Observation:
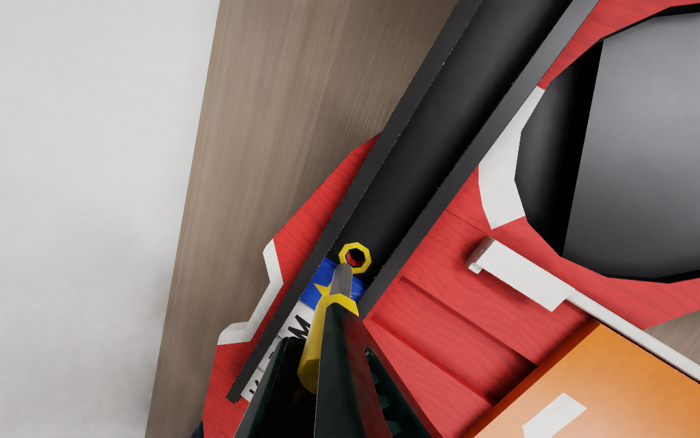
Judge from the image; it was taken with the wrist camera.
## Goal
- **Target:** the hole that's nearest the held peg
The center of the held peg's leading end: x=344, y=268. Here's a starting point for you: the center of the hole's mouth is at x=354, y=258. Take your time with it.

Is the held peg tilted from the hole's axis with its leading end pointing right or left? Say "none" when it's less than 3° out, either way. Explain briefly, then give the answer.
Leading end at x=344, y=268
20 mm back along its center line: x=340, y=293
If it were straight, that would be at x=332, y=285
The difference has a component of 6.8 px right
At about 2.19 px/mm, that's 6.8 / 2.19 = 3.1 mm
Its back end leans asin(3.1 / 20) = 9° that way, so its leading end points left
Answer: Left

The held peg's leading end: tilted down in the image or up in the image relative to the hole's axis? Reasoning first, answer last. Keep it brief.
Leading end at x=344, y=268
20 mm back along its center line: x=340, y=293
If it were straight, that would be at x=332, y=285
The difference has a component of 7.8 px down in the image
At about 2.13 px/mm, that's 7.8 / 2.13 = 3.7 mm
Its back end leans asin(3.7 / 20) = 11° that way, so its leading end points up in the image
Answer: Up

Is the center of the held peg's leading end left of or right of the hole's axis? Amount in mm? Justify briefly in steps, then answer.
Leading end at x=344, y=268, hole at x=354, y=258
Gap along the axis ≈ 10.0 mm
Pushed straight in, it lands at x=348, y=262
Its miss has a component of 6.5 px left
Scale that way ≈ 1.71 px/mm
Offset = 6.5 / 1.71 = 3.8 mm
Answer: Left, 3.8 mm

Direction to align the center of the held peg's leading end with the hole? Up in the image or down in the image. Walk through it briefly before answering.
Leading end at x=344, y=268, hole at x=354, y=258
Gap along the axis ≈ 10.0 mm
Pushed straight in, it lands at x=348, y=262
Its miss has a component of 4.3 px down in the image
Scale that way ≈ 1.67 px/mm
Offset = 4.3 / 1.67 = 2.6 mm
Answer: Up

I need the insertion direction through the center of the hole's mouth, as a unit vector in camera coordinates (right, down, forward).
[0.22, -0.15, 0.96]
